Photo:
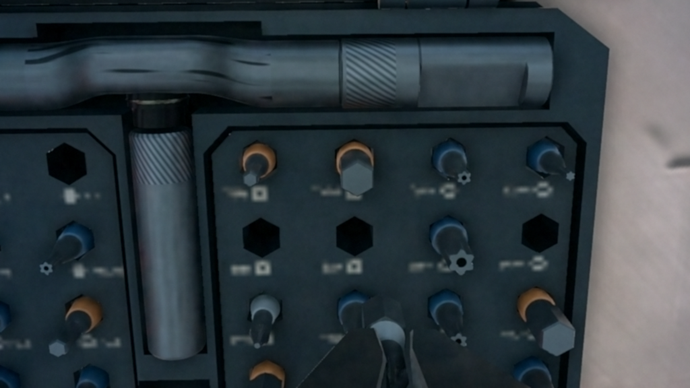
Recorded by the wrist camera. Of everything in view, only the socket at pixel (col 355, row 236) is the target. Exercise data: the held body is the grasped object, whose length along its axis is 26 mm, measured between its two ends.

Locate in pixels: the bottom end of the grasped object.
(380, 311)

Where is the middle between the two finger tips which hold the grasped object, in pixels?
(388, 370)

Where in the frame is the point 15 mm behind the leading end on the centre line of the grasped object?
(387, 355)

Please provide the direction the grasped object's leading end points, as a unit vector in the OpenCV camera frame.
[-0.02, -0.27, 0.96]

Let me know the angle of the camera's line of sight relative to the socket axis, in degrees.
19

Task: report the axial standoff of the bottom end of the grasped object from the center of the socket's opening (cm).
1.92

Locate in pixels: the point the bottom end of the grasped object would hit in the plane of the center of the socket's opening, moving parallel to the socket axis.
(373, 269)

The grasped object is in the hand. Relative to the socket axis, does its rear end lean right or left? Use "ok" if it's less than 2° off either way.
ok

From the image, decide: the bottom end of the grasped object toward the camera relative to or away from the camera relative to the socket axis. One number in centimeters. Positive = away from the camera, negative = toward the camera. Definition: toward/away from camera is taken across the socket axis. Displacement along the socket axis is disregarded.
0.73

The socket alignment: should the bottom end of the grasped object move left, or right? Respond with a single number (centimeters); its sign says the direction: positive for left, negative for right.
0.28

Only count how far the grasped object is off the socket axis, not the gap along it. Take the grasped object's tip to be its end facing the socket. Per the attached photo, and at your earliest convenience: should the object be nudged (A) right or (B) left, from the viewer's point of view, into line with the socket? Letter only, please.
B
